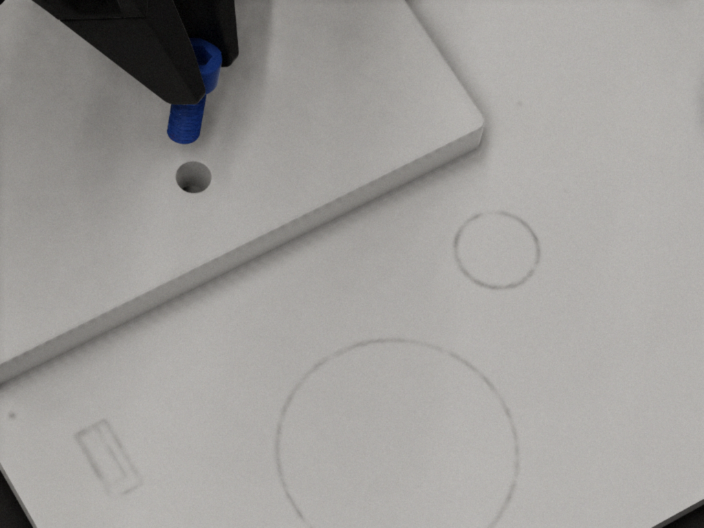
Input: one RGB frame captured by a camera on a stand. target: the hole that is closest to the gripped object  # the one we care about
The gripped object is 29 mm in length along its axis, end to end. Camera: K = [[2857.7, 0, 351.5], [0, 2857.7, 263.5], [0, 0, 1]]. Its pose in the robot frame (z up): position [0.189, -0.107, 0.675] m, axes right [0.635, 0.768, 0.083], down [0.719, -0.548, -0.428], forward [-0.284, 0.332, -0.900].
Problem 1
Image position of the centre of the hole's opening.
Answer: (193, 176)
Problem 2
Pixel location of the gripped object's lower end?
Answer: (183, 133)
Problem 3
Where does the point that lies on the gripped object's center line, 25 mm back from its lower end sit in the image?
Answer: (194, 65)
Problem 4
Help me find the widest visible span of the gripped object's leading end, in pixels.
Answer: 33 px
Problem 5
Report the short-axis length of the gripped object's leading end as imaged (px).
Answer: 24 px
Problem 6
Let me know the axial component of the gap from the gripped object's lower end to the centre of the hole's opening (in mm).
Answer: 9.9 mm
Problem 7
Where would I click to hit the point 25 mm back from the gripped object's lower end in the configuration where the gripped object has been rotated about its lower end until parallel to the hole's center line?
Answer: (186, 85)
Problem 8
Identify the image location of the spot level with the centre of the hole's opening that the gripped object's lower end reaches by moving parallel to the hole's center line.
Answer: (182, 151)
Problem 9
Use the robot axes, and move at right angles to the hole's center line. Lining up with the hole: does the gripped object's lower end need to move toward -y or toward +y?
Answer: -y
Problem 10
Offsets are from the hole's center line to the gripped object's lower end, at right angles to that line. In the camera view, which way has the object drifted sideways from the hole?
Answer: To the left
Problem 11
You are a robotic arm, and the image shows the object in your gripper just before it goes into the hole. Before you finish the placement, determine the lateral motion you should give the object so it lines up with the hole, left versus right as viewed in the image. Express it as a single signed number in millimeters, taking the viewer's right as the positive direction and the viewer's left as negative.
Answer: +3.4 mm
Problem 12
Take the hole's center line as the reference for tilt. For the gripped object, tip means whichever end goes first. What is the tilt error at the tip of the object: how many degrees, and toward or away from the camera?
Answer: 15° toward the camera
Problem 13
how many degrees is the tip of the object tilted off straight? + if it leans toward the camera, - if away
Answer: +15°
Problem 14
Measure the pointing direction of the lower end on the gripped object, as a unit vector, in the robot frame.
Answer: [0.15, -0.22, -0.96]
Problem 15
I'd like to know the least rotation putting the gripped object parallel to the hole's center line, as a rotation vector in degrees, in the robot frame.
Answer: [13, 9, 0]
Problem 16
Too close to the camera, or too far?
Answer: Too far.
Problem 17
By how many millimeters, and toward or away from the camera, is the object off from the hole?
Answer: 7.2 mm away from the camera.
